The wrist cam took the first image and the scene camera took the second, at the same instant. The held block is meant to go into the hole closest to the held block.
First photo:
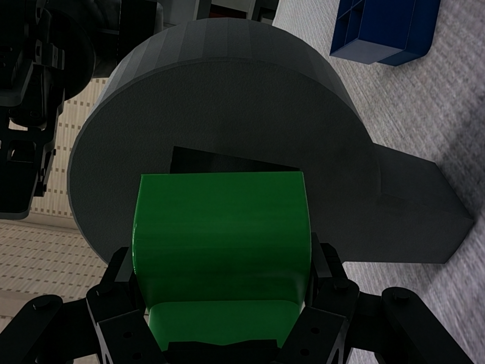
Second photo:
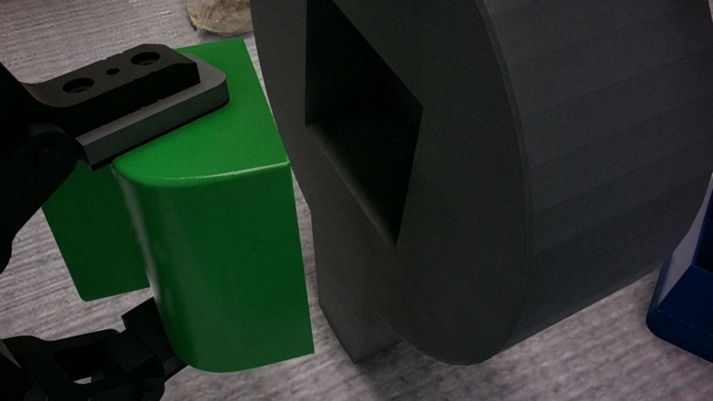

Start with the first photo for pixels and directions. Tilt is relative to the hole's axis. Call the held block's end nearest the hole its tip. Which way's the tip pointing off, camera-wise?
Toward the camera.
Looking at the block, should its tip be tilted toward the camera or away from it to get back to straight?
away
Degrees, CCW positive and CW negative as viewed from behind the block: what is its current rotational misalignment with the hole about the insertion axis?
13.3°
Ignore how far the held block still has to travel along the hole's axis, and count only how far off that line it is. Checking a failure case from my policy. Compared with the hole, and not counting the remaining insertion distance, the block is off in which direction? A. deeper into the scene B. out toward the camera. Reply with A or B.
B
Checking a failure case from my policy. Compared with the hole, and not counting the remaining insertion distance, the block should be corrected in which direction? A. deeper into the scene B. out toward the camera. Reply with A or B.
A
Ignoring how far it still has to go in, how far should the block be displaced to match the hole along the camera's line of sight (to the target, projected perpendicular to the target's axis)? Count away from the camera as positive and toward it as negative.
+20.5 mm
